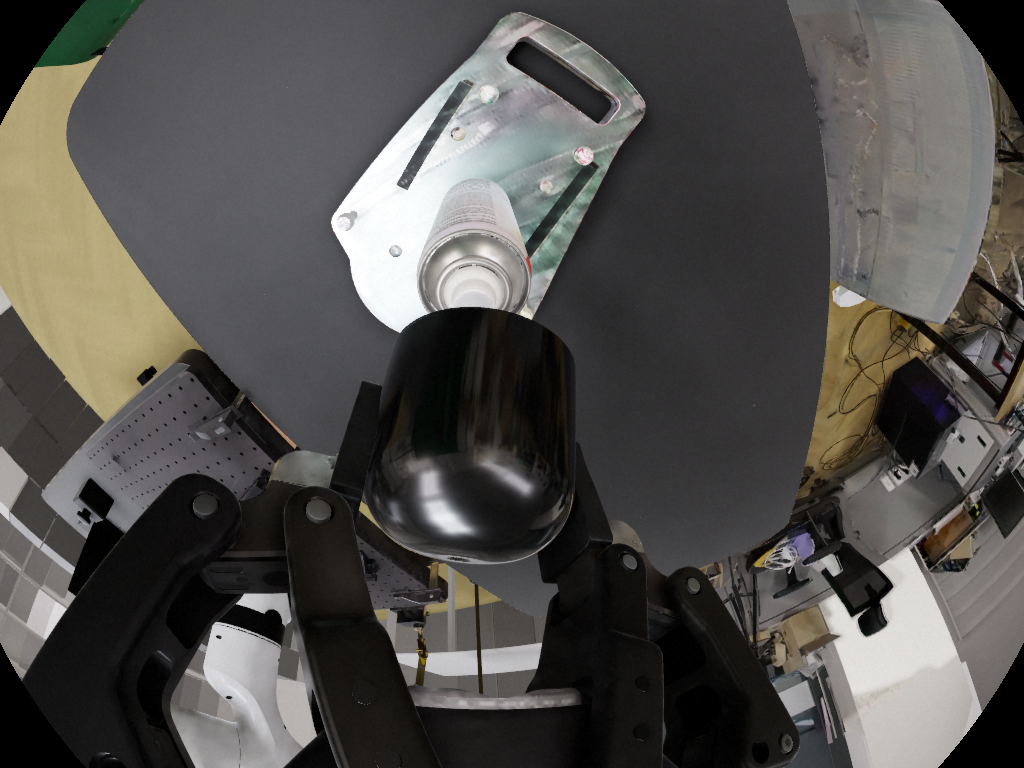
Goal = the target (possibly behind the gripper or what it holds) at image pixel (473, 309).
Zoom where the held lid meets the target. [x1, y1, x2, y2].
[270, 250, 650, 630]
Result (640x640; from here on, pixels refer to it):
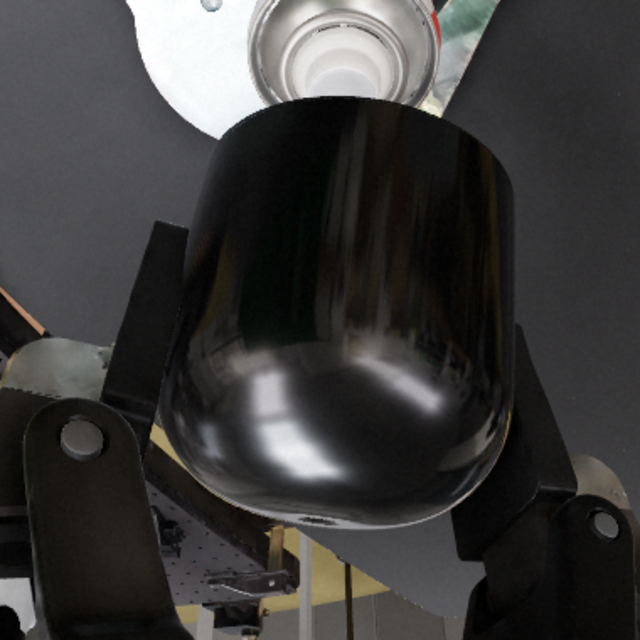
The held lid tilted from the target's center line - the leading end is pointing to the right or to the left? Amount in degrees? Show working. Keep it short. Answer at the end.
Leading end at (358, 203)
50 mm back along its center line: (320, 501)
If it were straight, that would be at (369, 460)
The difference has a component of 52.3 px to the left
At about 7.87 px/mm, that's 52.3 / 7.87 = 6.6 mm
Its rear end leans asin(6.6 / 50) = 8° that way, so its leading end points to the right
So: Right, 8 degrees
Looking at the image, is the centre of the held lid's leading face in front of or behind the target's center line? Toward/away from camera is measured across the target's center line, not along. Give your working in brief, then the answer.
Leading end at (358, 203), target at (342, 100)
Gap along the axis ≈ 44.6 mm
Pushed straight on, it lands at (355, 86)
Its miss has a component of 14.1 px toward the viewer
Scale that way ≈ 3.9 px/mm
Offset = 14.1 / 3.9 = 3.6 mm
So: In front
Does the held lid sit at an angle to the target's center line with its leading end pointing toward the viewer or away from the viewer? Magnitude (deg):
Toward, 19 degrees
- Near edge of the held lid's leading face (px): (351, 94)
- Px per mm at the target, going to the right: 4.4
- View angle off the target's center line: 28 degrees
